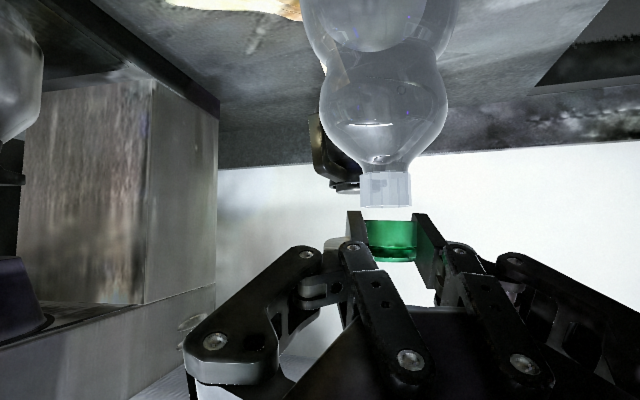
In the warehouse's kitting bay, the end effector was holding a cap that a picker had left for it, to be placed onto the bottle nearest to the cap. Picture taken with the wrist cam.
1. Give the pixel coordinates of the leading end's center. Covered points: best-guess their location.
(386, 220)
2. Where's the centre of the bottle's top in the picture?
(386, 207)
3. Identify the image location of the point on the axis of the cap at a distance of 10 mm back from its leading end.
(386, 239)
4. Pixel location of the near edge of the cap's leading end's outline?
(386, 219)
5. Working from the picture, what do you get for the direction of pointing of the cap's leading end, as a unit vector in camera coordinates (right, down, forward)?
[0.02, -1.00, 0.08]
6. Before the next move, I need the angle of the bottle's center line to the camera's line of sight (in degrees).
86
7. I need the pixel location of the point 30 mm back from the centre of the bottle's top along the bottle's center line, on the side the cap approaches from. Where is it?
(388, 268)
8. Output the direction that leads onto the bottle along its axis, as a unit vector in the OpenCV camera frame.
[-0.01, -1.00, 0.10]
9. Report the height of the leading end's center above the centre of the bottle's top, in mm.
6.5
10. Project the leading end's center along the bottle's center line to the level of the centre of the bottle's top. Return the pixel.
(386, 208)
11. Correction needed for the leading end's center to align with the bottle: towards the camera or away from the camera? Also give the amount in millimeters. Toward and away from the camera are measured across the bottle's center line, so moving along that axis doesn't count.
Unclear from this view: probably between 22.0 mm towards and 7.0 mm away. A closer look or another angle would help.
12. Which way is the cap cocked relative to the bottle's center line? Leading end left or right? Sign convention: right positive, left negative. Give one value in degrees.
2
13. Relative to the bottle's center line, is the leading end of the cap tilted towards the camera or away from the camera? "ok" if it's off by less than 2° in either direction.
ok
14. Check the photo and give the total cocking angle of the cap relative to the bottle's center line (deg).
2
